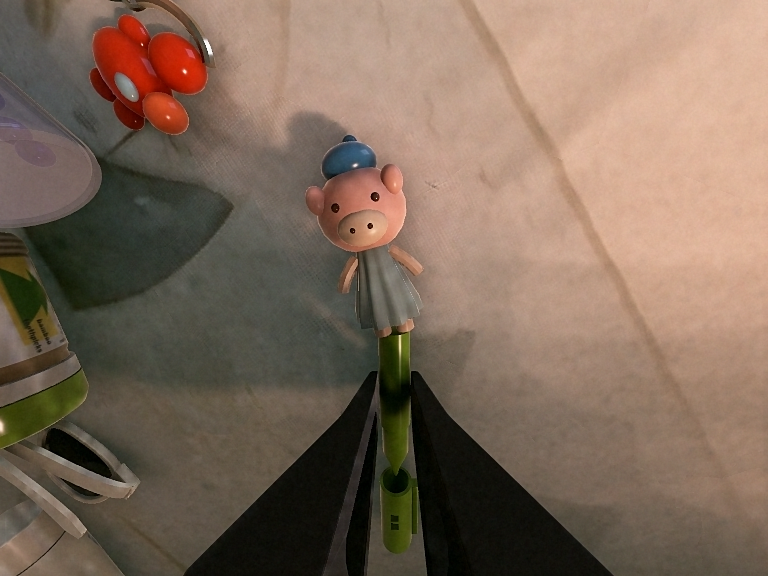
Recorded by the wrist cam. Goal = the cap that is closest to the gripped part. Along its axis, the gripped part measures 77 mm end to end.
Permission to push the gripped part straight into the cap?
Yes. It's lined up and straight, so push it straight in.
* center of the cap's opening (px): (395, 479)
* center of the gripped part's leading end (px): (395, 474)
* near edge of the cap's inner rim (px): (395, 493)
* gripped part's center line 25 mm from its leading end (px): (395, 431)
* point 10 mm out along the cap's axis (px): (395, 462)
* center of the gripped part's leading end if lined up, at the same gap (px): (395, 478)
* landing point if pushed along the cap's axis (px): (395, 475)
